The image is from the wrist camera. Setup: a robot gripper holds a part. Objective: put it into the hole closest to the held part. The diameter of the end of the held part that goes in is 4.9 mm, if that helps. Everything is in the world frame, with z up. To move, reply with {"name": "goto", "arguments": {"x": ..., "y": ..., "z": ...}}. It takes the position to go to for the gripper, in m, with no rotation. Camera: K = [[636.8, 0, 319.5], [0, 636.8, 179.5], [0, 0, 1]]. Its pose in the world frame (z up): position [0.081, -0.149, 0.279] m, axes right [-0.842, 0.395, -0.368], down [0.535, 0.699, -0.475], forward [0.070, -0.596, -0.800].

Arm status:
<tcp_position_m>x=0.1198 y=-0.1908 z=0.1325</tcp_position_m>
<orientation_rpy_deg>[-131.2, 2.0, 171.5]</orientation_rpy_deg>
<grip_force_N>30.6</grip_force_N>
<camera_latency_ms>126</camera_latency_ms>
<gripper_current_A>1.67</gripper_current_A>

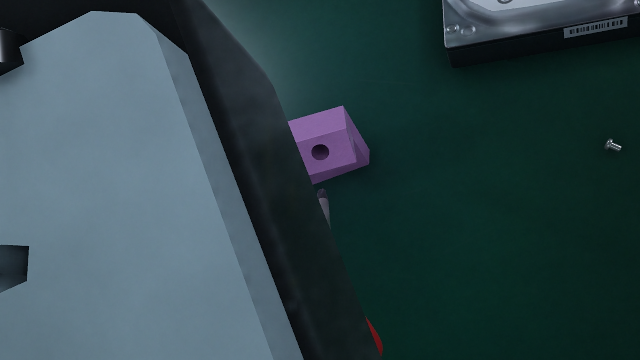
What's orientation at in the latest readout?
[-131.2, 2.0, 171.5]
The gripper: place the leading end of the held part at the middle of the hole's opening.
{"name": "goto", "arguments": {"x": 0.1124, "y": -0.2124, "z": 0.1282}}
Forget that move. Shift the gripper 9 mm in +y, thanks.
{"name": "goto", "arguments": {"x": 0.1198, "y": -0.1818, "z": 0.1325}}
